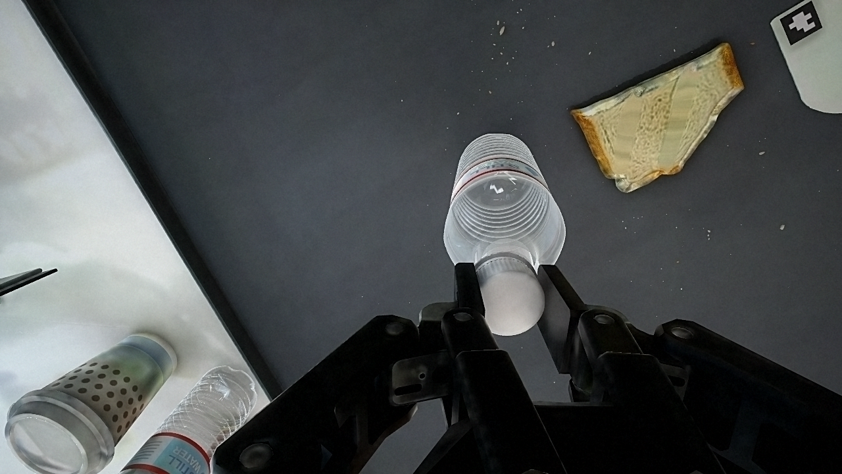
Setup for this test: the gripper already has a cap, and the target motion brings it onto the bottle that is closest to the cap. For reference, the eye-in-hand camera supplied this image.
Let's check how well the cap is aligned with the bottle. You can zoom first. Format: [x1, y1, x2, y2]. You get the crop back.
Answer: [420, 210, 550, 340]
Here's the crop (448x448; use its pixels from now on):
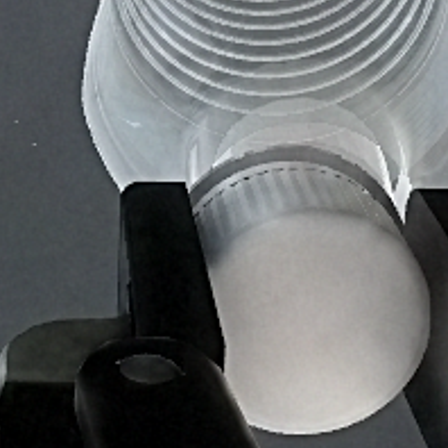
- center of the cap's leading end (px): [281, 259]
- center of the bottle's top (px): [303, 224]
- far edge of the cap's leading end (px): [293, 369]
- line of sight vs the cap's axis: 26 degrees
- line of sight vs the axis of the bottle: 27 degrees
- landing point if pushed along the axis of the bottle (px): [275, 192]
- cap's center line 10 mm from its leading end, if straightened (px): [284, 304]

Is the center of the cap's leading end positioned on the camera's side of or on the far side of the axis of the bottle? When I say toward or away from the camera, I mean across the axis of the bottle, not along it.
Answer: camera's side

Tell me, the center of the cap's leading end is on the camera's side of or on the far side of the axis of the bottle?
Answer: camera's side

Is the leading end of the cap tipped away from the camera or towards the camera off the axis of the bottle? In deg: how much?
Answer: 2 degrees away
